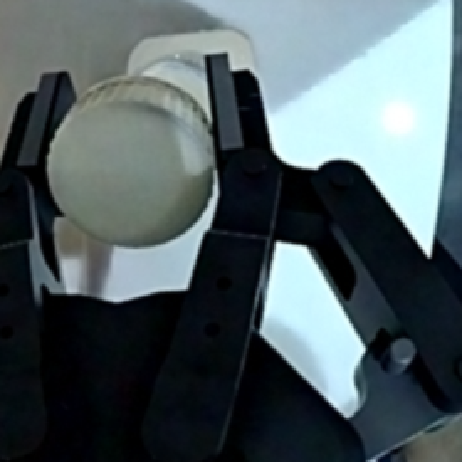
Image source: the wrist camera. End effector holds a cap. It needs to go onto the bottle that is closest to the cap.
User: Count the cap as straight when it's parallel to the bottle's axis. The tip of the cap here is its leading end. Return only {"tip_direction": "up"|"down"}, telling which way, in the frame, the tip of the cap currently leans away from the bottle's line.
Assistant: {"tip_direction": "up"}
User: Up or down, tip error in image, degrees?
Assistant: Up 10°
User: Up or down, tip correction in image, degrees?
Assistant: Down 10°
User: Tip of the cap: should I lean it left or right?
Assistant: Right.
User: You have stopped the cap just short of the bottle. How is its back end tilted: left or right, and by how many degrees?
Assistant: Right, 5°
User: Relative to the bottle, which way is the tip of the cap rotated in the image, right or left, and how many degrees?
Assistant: Left, 5 degrees
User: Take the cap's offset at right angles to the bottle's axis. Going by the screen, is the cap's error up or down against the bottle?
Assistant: The error is down on the screen.
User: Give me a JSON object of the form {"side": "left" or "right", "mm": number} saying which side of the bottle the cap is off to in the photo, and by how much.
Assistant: {"side": "left", "mm": 3.5}
